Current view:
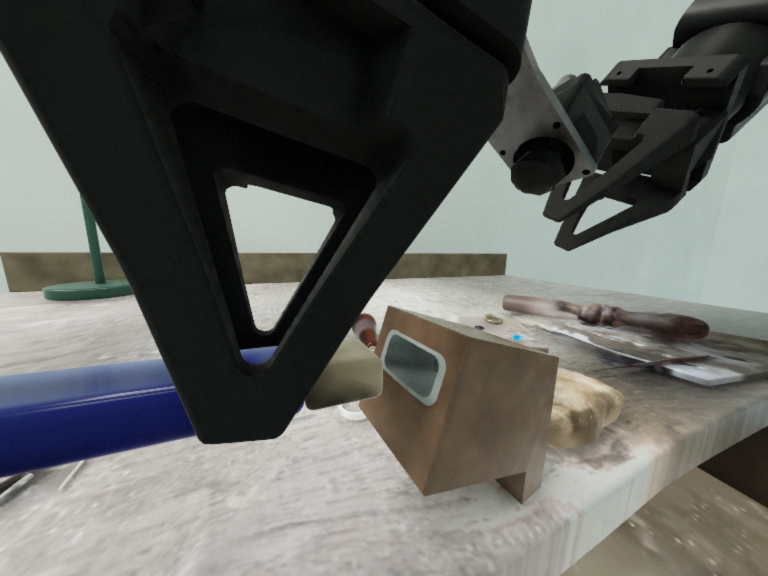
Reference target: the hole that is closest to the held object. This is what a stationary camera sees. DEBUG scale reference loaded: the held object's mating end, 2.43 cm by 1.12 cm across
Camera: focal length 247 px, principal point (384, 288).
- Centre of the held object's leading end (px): (370, 364)
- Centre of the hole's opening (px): (407, 362)
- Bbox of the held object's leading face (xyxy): [358, 338, 385, 394]
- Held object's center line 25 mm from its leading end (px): (277, 377)
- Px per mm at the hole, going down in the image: 3.3
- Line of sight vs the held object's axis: 72°
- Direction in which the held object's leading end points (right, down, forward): [0.92, -0.02, 0.38]
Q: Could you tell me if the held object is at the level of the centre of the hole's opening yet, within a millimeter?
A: No
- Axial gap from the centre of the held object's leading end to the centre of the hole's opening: 11.9 mm
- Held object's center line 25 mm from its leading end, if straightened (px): (282, 354)
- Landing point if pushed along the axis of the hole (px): (401, 367)
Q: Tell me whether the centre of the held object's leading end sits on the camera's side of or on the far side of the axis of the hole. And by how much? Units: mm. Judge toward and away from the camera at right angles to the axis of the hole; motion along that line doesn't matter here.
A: 2.8 mm to the far side
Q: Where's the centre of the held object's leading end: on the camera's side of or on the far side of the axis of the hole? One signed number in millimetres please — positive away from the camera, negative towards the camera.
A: 2.8
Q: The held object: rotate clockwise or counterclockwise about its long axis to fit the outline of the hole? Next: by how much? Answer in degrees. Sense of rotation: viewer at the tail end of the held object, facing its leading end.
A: 4° clockwise
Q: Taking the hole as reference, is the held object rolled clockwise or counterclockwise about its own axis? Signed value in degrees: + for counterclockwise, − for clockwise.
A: 4
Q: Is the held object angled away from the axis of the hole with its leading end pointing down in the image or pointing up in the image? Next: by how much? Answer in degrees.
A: 13° up
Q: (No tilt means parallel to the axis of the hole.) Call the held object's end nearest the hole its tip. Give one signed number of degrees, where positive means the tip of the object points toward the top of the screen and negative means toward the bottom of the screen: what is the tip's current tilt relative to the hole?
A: 13
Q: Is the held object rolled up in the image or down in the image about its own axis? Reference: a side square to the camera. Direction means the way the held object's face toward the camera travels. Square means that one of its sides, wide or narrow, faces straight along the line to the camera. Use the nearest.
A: Down
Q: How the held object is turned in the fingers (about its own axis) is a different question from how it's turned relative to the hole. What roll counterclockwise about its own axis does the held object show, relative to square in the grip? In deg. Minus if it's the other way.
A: 1
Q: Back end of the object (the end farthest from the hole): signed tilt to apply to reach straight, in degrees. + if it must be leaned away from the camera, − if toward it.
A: -12°
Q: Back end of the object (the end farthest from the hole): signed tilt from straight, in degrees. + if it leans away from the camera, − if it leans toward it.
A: 12°
